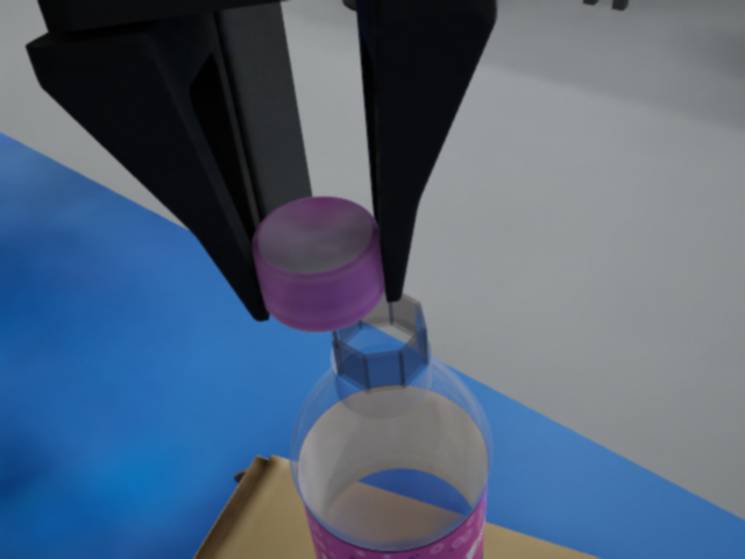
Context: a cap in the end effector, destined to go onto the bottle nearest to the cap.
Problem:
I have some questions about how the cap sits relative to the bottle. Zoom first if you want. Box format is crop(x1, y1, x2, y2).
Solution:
crop(190, 120, 480, 410)
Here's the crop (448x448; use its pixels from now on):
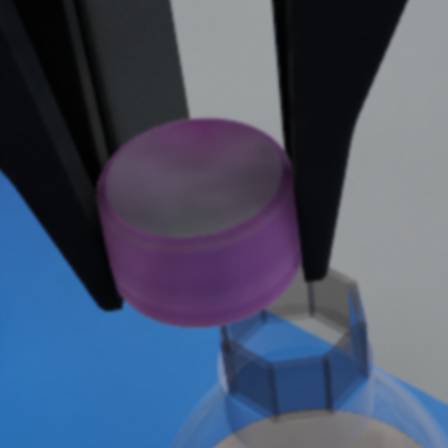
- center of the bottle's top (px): (290, 311)
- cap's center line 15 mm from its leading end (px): (195, 185)
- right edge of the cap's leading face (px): (302, 243)
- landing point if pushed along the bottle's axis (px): (213, 294)
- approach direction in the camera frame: [0.08, 0.73, 0.68]
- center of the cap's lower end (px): (207, 256)
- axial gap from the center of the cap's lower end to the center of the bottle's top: 8.6 mm

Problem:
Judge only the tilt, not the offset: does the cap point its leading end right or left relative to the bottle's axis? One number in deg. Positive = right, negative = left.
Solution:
0

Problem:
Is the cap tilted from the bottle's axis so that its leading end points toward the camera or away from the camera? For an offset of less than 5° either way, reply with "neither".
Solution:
neither
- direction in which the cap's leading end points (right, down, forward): [0.07, 0.71, 0.70]

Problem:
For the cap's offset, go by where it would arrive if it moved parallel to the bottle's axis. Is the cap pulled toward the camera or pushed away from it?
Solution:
pushed
